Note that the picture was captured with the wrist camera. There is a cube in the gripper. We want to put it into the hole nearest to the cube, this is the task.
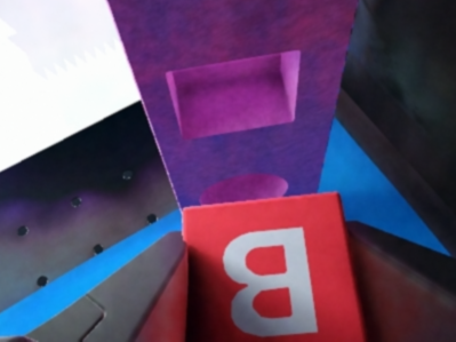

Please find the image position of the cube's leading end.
(264, 225)

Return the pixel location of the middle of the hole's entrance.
(236, 99)

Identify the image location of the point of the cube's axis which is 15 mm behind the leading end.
(271, 298)

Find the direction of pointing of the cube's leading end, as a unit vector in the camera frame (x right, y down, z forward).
[-0.06, -0.85, 0.52]

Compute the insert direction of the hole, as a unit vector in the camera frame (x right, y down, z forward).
[-0.16, -0.84, 0.53]

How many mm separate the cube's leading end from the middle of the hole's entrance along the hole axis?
35.4 mm

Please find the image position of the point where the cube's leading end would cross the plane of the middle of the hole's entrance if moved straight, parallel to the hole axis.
(236, 90)

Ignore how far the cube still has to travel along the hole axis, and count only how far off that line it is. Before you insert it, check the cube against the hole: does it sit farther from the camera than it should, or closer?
Closer

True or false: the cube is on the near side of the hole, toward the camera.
True

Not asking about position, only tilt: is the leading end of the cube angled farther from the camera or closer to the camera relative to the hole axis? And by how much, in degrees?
0°

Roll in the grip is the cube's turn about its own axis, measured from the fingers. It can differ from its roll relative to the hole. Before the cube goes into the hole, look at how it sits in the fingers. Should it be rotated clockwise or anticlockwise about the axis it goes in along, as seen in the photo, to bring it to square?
It should be rotated clockwise.

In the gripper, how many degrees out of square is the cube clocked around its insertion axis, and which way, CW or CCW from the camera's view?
6° CCW

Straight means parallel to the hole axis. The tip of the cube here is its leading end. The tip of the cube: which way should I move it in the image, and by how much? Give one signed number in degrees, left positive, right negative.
6°

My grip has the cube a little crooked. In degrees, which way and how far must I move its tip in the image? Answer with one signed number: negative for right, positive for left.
6°

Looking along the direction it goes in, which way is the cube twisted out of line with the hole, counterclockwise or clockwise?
It's twisted 3° counterclockwise out of line.

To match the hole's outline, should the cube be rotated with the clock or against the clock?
with
